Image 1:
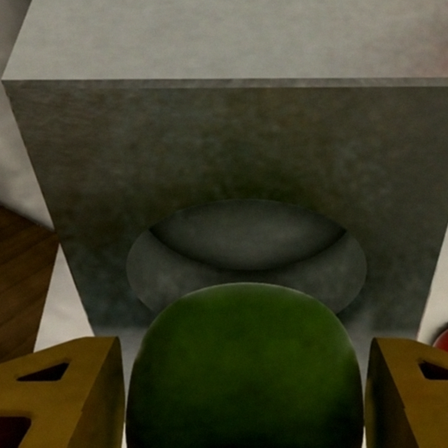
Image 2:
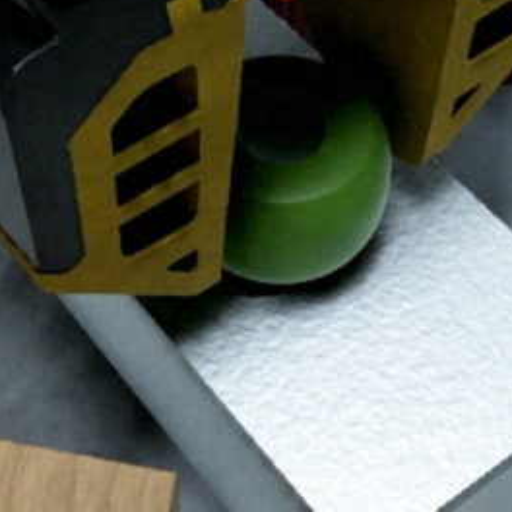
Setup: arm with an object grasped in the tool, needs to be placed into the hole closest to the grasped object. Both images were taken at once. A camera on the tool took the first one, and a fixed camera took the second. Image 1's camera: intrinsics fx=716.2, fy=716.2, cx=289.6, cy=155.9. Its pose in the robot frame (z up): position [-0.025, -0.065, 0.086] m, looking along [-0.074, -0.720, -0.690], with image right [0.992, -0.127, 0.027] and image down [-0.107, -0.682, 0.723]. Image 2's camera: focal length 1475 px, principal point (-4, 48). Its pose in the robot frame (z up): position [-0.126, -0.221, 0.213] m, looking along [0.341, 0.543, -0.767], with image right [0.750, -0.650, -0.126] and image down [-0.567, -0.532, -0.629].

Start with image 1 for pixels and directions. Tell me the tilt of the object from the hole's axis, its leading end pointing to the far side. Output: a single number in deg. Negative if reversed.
-1
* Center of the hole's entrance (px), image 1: (247, 276)
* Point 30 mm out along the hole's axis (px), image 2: (253, 71)
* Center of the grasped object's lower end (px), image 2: (276, 207)
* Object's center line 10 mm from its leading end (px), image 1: (246, 403)
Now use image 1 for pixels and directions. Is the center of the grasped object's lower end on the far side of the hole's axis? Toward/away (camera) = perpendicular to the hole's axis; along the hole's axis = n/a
Yes
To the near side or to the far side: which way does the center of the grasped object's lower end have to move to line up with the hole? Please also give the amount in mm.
Near side, 5.4 mm
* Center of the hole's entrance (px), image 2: (251, 200)
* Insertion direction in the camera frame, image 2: [0.13, 0.63, 0.77]
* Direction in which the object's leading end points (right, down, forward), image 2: [0.12, 0.61, 0.78]
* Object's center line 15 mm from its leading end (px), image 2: (279, 146)
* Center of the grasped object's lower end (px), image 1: (247, 329)
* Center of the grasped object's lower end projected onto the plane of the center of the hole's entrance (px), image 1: (248, 298)
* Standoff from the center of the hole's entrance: 4.8 mm
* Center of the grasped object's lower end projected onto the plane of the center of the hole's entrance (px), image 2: (275, 225)
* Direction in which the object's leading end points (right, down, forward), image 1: [-0.02, -0.74, 0.67]
